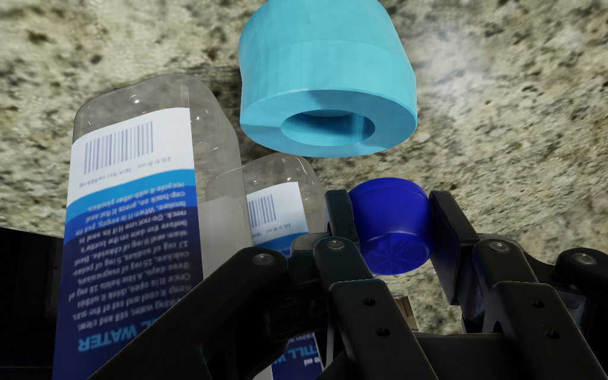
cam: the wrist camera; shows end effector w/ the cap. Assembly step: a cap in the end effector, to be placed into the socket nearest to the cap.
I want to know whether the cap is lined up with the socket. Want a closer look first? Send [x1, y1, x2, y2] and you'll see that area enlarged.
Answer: [280, 0, 600, 320]
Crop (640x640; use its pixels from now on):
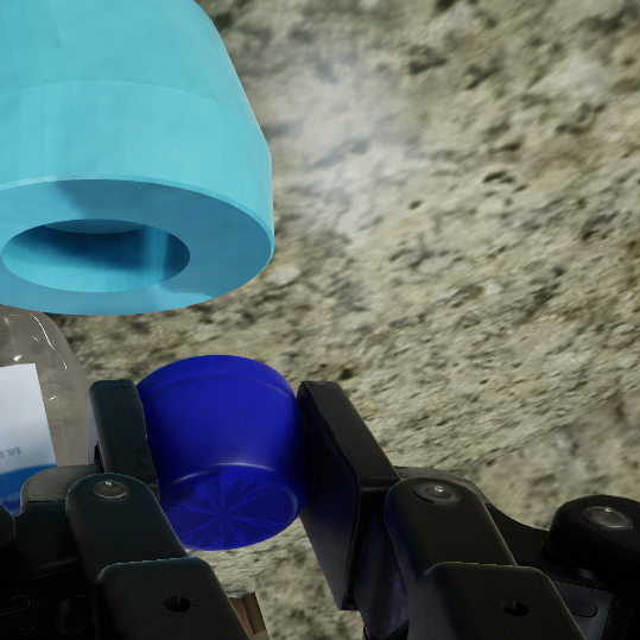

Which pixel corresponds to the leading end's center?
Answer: (206, 405)

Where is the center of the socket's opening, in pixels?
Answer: (95, 259)

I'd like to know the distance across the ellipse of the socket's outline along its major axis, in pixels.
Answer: 189

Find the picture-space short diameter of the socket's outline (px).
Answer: 73

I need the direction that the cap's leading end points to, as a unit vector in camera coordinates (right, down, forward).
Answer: [-0.01, -0.77, 0.63]

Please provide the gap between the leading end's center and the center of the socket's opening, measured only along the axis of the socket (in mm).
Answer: 30.8

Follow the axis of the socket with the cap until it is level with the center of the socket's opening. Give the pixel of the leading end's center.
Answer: (203, 245)

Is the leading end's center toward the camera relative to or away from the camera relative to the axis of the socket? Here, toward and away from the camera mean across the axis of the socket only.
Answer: Toward

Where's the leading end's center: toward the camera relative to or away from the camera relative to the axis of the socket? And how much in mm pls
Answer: 5.8 mm toward

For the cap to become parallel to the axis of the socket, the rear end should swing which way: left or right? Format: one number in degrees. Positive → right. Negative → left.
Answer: -4

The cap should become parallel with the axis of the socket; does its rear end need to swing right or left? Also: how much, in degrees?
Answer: 4° left

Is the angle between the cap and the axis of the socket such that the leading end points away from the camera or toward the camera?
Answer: Away

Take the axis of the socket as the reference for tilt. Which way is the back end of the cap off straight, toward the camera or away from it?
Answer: Toward the camera, by 24°.
